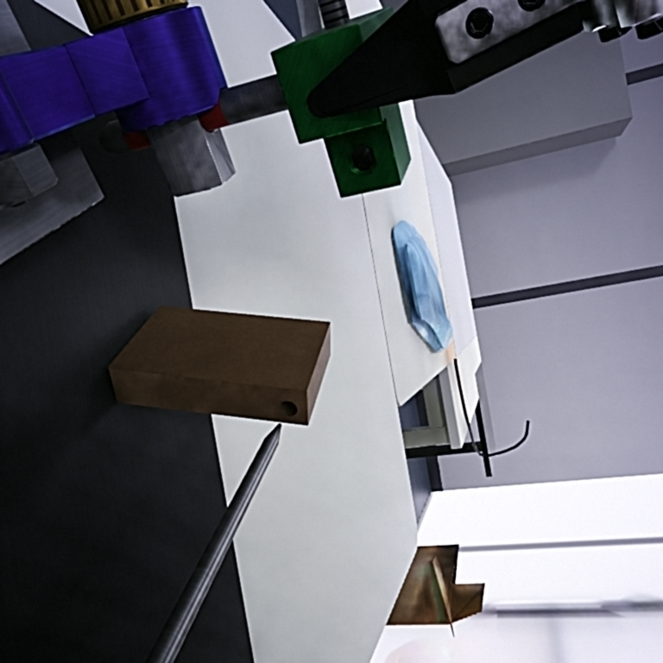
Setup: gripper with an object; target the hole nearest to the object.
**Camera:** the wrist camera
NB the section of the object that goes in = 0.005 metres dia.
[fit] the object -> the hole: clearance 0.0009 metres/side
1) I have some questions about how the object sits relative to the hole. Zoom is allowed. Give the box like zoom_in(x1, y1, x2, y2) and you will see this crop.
zoom_in(210, 370, 350, 510)
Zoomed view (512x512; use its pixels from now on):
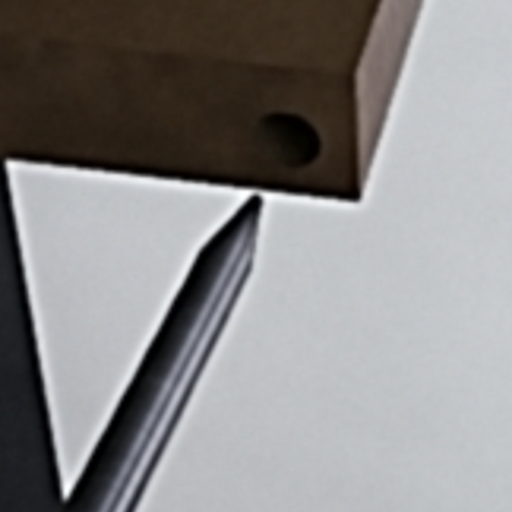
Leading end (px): [257, 197]
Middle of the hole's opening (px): [286, 140]
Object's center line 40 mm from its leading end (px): [119, 469]
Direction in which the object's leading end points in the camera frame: [0.18, -0.38, 0.91]
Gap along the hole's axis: 4.9 mm
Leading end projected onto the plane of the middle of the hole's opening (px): [270, 163]
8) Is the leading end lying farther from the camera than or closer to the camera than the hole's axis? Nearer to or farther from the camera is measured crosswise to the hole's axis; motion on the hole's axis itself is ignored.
Farther
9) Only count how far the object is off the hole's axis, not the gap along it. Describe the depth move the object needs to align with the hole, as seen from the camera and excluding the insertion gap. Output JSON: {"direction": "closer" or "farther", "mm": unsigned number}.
{"direction": "closer", "mm": 3.4}
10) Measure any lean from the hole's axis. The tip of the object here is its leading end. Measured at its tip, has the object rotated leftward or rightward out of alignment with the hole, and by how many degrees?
Rightward, 3.7°
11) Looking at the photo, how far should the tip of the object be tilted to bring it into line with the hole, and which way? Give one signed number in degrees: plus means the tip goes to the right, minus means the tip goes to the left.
-3.7°
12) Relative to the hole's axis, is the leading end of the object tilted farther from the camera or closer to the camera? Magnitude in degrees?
Farther, 9.4 deg
